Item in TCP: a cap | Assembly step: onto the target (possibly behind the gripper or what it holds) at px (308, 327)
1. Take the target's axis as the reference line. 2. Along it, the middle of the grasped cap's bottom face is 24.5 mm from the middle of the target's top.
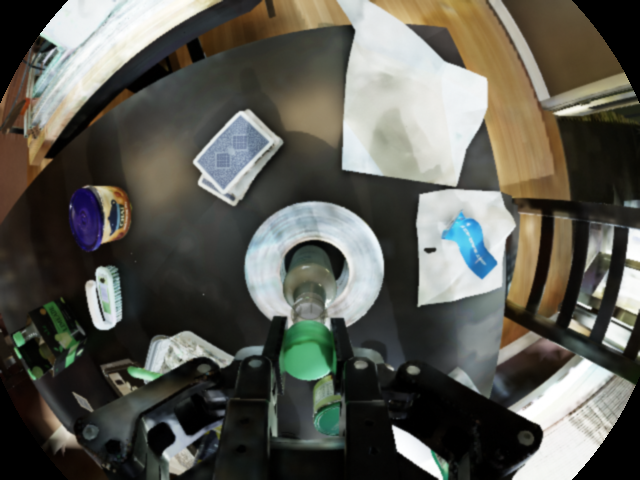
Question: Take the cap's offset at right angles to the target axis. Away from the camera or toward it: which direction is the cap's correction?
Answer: Away from the camera.
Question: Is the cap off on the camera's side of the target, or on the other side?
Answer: the camera's side
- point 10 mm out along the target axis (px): (308, 335)
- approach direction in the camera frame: [-0.03, -0.16, 0.99]
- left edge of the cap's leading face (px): (284, 339)
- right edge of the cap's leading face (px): (332, 340)
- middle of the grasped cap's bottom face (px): (308, 340)
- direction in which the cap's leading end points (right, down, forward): [-0.04, -0.17, 0.98]
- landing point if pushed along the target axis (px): (309, 318)
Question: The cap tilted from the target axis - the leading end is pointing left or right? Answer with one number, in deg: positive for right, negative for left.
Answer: -1
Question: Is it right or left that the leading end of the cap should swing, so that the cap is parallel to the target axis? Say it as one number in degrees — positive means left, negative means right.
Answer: -1
